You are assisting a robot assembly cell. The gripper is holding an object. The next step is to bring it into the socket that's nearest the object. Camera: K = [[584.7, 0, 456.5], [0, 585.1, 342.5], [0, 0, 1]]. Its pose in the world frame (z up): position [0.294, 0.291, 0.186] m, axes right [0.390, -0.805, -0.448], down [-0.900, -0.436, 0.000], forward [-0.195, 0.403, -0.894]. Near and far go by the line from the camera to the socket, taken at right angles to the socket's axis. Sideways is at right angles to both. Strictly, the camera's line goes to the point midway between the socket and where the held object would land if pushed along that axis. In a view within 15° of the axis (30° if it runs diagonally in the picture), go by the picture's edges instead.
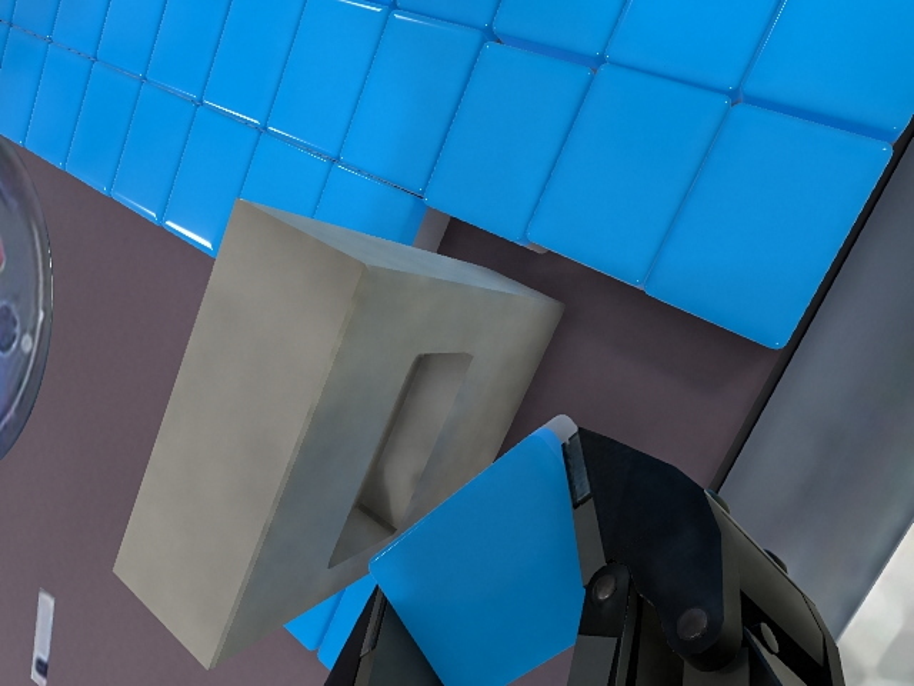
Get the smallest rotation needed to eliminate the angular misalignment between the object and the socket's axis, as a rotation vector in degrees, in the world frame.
[-5, 0, 25]
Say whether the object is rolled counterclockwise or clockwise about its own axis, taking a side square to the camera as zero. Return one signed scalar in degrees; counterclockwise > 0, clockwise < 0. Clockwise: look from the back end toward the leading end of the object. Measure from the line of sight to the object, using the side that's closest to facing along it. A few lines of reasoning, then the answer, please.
Across its leading end, its midline runs from [392, 542] to [550, 419]
Square to the camera, that would run from [374, 555] to [553, 418]
So it's rolled about 27° counterclockwise
Final answer: 27
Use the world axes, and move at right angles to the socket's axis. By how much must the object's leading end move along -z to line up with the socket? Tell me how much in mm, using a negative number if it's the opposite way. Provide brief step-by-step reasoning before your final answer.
Move down in the image ≈ 2.2 mm, along [-0.91, 0.00, 0.42]
Move farther from the camera ≈ -3.9 mm, along [-0.42, 0.00, -0.91]
z: 2.2 × 0.42 + -3.9 × -0.91 = 4.5 mm
Final answer: -4.5
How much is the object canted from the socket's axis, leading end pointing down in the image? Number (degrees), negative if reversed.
-21
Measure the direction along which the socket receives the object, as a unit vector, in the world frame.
[0.00, 1.00, 0.00]
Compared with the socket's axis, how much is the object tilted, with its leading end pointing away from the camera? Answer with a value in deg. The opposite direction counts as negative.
-15
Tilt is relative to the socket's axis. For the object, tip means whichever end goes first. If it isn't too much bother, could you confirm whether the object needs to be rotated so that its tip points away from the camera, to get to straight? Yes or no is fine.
Yes
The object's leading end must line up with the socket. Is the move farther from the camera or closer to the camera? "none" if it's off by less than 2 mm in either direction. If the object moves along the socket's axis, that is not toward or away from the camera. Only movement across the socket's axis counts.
Closer
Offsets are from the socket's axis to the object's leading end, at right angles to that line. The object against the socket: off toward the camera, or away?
away
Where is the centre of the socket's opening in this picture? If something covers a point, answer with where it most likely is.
[404, 455]
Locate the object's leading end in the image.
[466, 485]
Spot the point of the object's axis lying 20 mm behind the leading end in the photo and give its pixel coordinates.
[520, 560]
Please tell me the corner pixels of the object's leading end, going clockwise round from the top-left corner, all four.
[362, 564], [533, 431], [564, 410], [417, 524]
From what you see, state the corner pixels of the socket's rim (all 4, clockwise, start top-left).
[415, 354], [475, 351], [395, 533], [324, 571]
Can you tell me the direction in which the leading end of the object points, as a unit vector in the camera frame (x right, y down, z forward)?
[-0.60, -0.78, 0.21]
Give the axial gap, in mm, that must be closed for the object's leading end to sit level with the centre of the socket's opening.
15.2 mm
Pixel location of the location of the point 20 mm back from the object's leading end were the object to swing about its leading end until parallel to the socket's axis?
[542, 535]
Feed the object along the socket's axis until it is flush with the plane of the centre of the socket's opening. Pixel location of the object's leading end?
[414, 451]
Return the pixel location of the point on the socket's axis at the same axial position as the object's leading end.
[457, 490]
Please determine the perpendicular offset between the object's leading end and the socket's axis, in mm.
4.5
